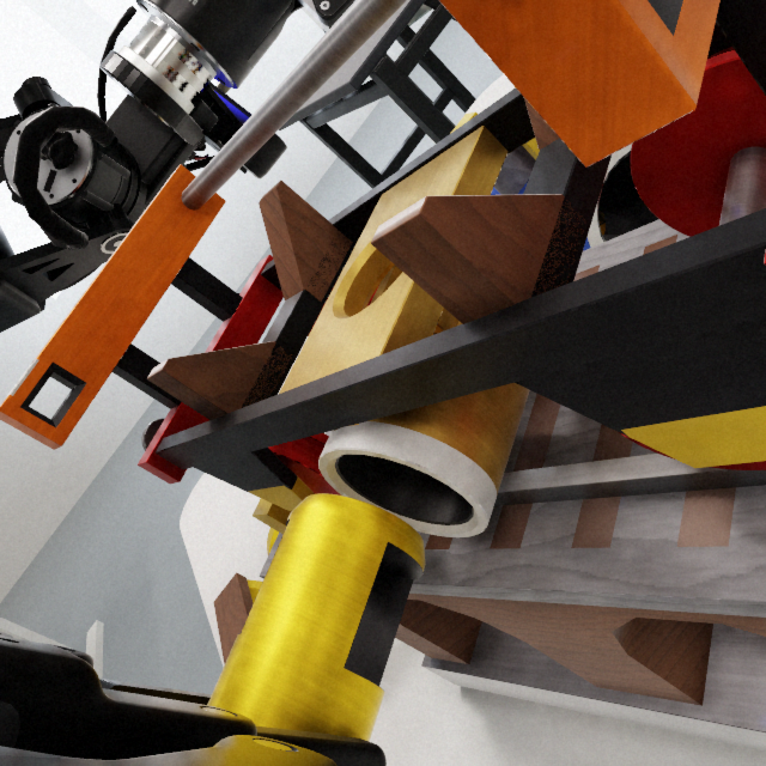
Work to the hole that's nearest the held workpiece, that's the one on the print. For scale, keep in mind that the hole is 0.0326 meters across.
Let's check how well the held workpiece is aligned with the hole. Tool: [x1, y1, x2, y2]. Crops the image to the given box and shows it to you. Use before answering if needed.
[170, 390, 540, 760]
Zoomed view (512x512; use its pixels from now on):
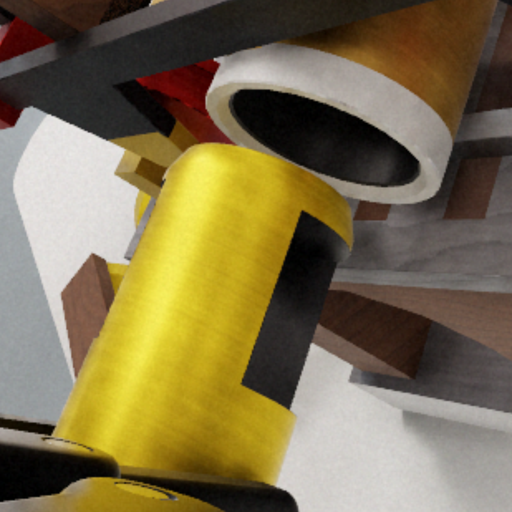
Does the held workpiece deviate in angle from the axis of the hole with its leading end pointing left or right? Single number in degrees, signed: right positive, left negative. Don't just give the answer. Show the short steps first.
Leading end at [267, 184]
30 mm back along its center line: [198, 369]
If it were straight, that would be at [196, 368]
The difference has a component of 2.5 px right
At about 6.77 px/mm, that's 2.5 / 6.77 = 0.4 mm
Its tail end leans asin(0.4 / 30) = 1° that way, so its leading end points left
So: -1
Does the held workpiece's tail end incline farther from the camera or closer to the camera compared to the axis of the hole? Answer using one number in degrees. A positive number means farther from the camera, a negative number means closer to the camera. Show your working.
If it were straight, the held workpiece would be seen about 74° from end-on
It's seen about 73° from end-on
Its tail end leans 74 - 73 = 1° closer to the camera, so its leading end points farther from the camera
So: -1
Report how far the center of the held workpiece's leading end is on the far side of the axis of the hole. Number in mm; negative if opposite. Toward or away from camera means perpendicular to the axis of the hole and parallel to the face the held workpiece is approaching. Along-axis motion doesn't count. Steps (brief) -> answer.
Leading end at [267, 184], hole at [319, 144]
Gap along the axis ≈ 8.7 mm
Pushed straight in, it lands at [286, 136]
Its miss has a component of 4.0 px farther from the camera
Scale that way ≈ 2.04 px/mm
Offset = 4.0 / 2.04 = 2.0 mm
So: 2.0
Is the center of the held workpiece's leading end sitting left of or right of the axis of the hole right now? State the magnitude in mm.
5.5 mm left
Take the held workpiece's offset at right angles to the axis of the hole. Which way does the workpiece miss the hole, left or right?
left
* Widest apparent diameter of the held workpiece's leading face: 182 px
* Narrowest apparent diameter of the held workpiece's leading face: 56 px
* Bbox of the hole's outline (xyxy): [220, 90, 420, 192]
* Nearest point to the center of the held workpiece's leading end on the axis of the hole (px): [301, 193]
